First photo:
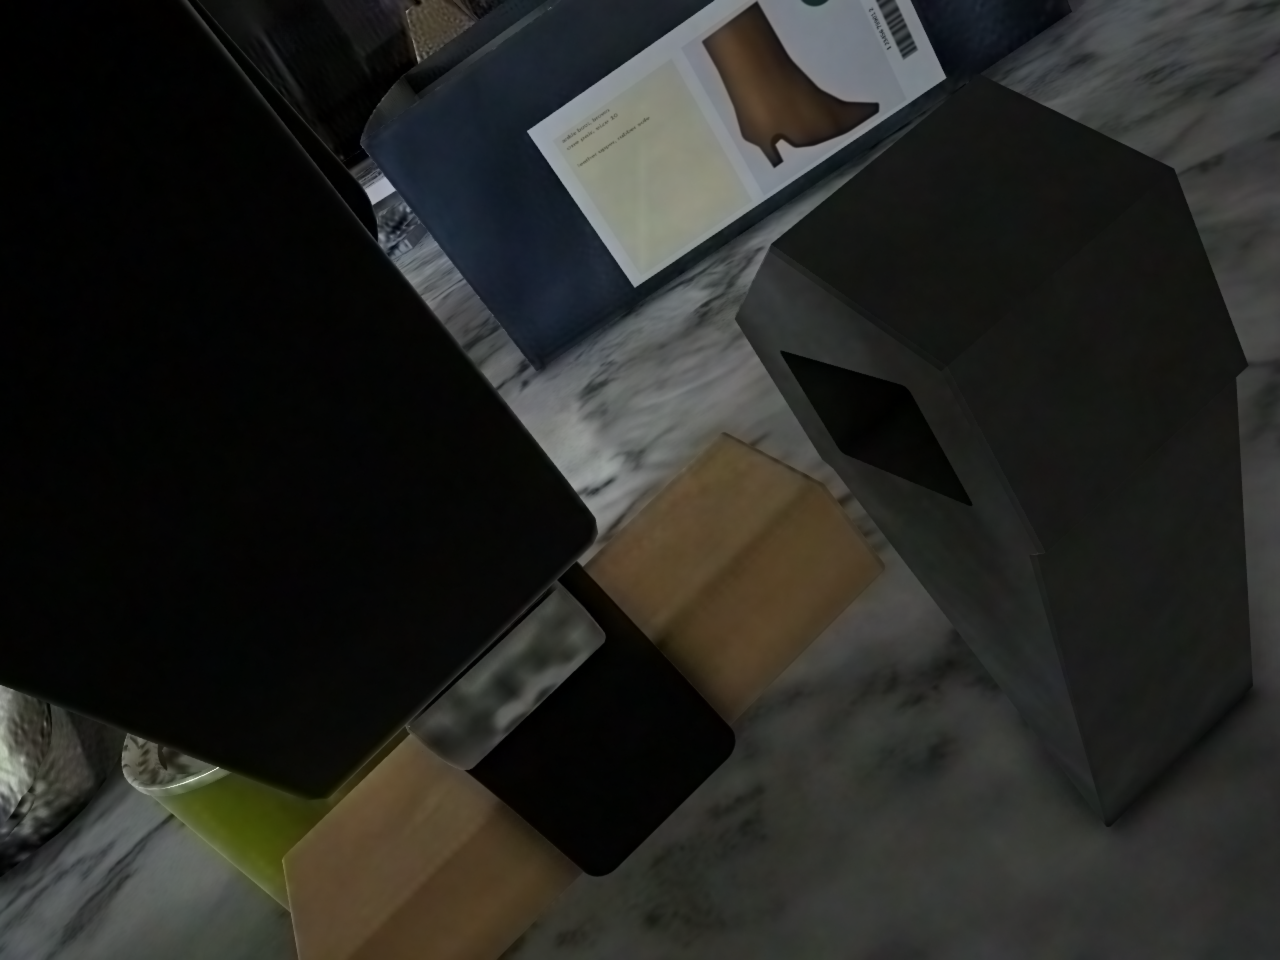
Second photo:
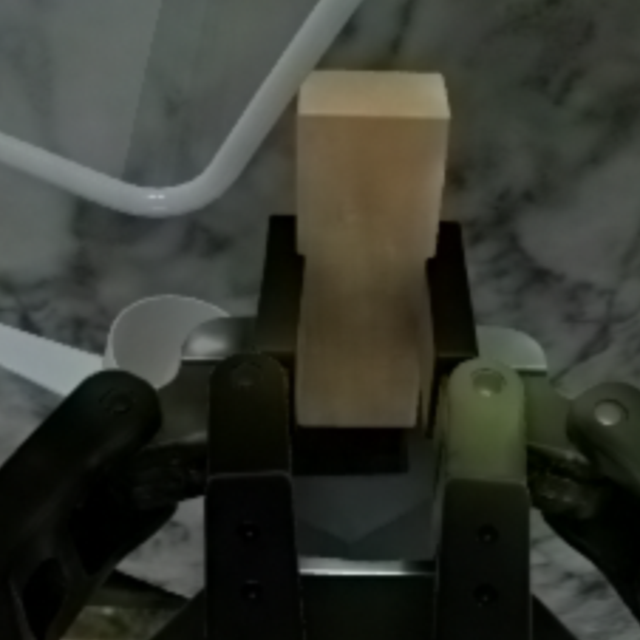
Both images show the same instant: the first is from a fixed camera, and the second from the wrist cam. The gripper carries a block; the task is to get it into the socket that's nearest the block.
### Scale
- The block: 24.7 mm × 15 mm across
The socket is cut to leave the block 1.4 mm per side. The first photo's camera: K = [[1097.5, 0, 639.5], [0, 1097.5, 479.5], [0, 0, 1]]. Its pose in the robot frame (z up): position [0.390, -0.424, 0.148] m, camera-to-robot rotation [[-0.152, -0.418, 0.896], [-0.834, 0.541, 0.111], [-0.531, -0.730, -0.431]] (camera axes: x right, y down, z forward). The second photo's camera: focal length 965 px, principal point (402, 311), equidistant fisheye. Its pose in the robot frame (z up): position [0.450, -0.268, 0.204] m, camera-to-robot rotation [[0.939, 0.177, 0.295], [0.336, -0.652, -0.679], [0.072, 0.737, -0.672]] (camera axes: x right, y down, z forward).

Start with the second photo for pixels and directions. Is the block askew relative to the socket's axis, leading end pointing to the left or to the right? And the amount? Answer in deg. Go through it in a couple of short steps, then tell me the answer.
Leading end at (356, 401)
50 mm back along its center line: (366, 215)
If it were straight, that would be at (362, 230)
The difference has a component of 3.6 px to the right
At about 5.61 px/mm, that's 3.6 / 5.61 = 0.6 mm
Its tail end leans asin(0.6 / 50) = 1° that way, so its leading end points to the left
Answer: 1 degree left
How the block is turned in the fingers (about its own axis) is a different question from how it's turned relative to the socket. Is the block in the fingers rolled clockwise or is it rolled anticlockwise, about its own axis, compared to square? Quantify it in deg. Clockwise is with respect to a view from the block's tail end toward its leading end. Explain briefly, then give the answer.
Across its leading end, its midline runs from (298, 401) to (413, 402)
Square in the fingers, that would run from (298, 400) to (413, 403)
So it's rolled about 1° anticlockwise
Answer: 1 degree anticlockwise
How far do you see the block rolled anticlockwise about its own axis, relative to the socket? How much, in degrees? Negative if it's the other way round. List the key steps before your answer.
Across its leading end, its midline runs from (298, 401) to (413, 402)
Matched to the socket, that would run from (298, 402) to (413, 401)
So it's rolled about 1° clockwise
Answer: -1
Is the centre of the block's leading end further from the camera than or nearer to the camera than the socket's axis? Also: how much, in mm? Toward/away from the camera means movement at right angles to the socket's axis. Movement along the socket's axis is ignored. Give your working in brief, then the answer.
The second photo: leading end at (356, 401), socket at (345, 441)
The first photo: leading end at (801, 494), socket at (870, 423)
Let g be the gap along the axis, d the offset away from the second photo's camera, and s the offset to the right in the second photo
s ≈ 2.2 mm
In the second photo it looks 8.7 mm out along the axis: 0.57 g + 0.82 d - 0.01 s = 8.7
In the first photo it looks 11.7 mm out along the axis: 0.94 g + 0.19 d + 0.27 s = 11.7
Solving: g = 11.2 mm, d = 2.8 mm
Answer: 2.8 mm further
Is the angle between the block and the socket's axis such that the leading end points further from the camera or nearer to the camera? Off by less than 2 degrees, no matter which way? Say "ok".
nearer
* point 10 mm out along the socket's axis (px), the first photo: (808, 476)
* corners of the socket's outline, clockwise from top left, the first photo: (778, 349), (907, 386), (975, 508), (841, 452)
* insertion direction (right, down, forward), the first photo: [0.76, -0.64, 0.15]
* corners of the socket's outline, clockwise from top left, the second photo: (283, 410), (403, 408), (409, 473), (283, 476)
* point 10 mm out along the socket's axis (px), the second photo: (345, 415)
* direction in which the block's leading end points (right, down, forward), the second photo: [-0.07, 0.73, 0.68]
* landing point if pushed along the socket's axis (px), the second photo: (355, 431)
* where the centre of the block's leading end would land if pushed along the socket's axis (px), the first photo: (868, 436)
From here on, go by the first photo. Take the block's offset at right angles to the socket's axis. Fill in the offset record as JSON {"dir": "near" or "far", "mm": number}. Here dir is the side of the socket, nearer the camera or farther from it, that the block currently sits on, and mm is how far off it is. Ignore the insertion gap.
{"dir": "far", "mm": 3.4}
